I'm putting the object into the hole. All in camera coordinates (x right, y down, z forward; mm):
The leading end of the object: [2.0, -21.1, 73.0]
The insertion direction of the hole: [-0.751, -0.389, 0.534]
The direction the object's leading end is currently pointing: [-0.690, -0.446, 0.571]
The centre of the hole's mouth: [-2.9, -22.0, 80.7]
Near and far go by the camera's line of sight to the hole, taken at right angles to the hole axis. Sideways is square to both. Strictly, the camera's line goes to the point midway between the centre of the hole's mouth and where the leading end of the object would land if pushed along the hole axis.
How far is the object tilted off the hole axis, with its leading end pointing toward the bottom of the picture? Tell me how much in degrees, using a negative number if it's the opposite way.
-4
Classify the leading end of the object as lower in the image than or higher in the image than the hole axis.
higher
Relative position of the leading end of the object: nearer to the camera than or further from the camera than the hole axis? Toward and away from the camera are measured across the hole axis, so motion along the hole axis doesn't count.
nearer
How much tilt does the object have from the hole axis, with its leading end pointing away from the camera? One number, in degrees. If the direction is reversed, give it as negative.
4
